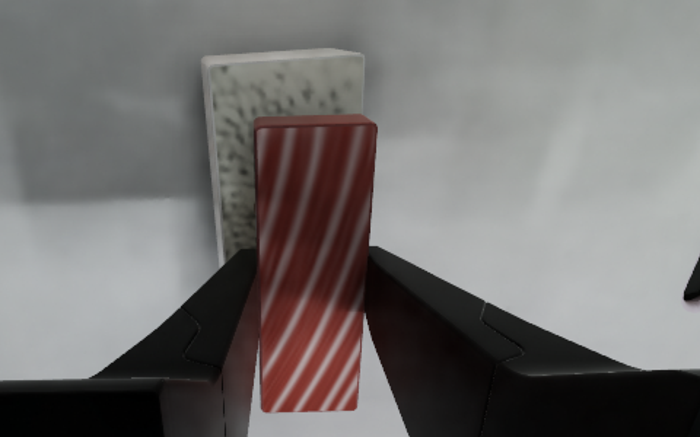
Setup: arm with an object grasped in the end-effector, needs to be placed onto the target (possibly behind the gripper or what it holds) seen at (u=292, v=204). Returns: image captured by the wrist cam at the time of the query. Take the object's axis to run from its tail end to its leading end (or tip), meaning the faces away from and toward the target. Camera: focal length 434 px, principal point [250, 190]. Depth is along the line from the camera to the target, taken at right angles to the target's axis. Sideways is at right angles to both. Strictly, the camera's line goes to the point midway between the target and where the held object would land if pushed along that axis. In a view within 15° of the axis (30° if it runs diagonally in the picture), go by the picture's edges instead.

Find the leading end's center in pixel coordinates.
[306, 263]
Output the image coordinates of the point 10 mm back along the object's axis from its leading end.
[311, 284]
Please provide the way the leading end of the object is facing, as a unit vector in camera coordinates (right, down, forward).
[0.00, -0.34, 0.94]
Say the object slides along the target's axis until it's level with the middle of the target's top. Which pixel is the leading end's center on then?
[300, 252]
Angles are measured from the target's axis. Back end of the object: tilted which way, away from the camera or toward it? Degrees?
Toward the camera, 6.1°
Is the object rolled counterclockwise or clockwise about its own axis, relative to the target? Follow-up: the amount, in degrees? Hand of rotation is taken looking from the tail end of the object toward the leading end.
Clockwise, 1.5°
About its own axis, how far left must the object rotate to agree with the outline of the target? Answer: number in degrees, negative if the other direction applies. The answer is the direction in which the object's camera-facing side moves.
1.5
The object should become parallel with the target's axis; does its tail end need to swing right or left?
Right
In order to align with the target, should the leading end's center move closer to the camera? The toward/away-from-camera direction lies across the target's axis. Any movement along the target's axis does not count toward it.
Yes
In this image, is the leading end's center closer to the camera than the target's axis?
No
